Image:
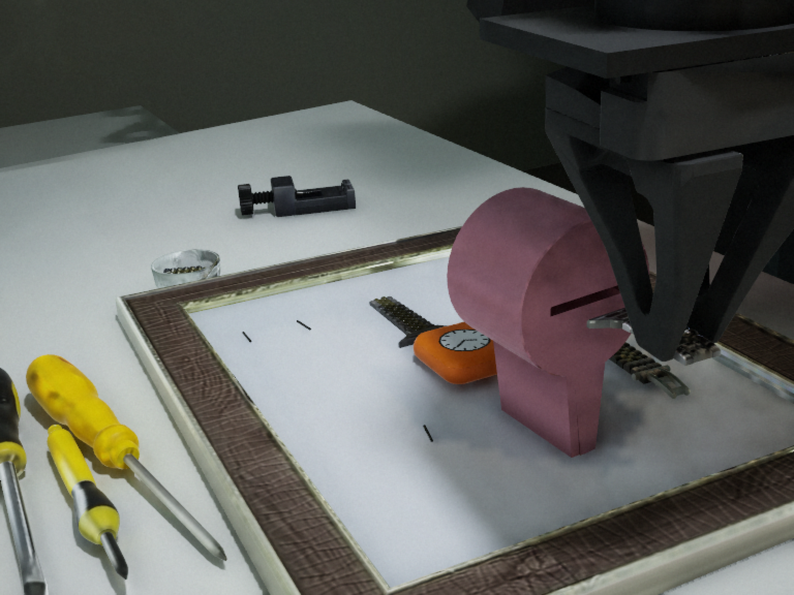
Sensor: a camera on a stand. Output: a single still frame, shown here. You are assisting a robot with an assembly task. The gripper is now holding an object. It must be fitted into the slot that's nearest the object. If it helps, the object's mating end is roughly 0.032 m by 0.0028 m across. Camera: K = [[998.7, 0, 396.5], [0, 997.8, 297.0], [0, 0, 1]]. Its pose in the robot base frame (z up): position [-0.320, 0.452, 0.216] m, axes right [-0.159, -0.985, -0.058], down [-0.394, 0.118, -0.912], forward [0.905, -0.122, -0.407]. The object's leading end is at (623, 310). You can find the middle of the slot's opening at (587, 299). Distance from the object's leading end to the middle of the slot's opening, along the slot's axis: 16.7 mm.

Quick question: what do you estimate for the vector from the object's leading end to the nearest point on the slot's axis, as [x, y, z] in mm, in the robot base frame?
[-0.4, 1.1, -1.6]

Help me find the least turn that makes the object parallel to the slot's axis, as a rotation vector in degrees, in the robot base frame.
[0, 1, -1]

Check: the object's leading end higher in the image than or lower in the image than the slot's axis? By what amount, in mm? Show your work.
Leading end at (623, 310), slot at (587, 299)
Gap along the axis ≈ 16.7 mm
Pushed straight in, it lands at (590, 294)
Its miss has a component of 5.6 px toward the top of the picture
Scale that way ≈ 2.89 px/mm
Offset = 5.6 / 2.89 = 1.9 mm
Final answer: 1.9 mm higher

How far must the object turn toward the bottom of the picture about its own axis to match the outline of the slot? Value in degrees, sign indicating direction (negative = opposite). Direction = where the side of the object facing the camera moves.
1

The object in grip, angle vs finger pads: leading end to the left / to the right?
Left

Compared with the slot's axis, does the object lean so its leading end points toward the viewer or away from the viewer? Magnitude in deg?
1° toward

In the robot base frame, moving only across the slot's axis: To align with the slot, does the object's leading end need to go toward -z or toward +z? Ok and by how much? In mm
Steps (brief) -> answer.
Move toward the bottom of the picture ≈ 2.0 mm, along [-0.21, 0.53, -0.82]
Move away from the viewer ≈ -0.1 mm, along [0.30, -0.77, -0.57]
z: 2.0 × -0.82 + -0.1 × -0.57 = -1.6 mm
Final answer: 1.6 mm -z

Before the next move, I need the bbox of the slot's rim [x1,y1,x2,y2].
[550, 284, 623, 316]

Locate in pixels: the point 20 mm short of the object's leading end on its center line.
(667, 332)

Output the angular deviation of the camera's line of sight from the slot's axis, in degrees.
47

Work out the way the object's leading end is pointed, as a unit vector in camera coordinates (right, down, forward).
[-0.52, -0.34, 0.78]

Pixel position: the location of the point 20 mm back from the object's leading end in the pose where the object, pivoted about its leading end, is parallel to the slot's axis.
(666, 331)
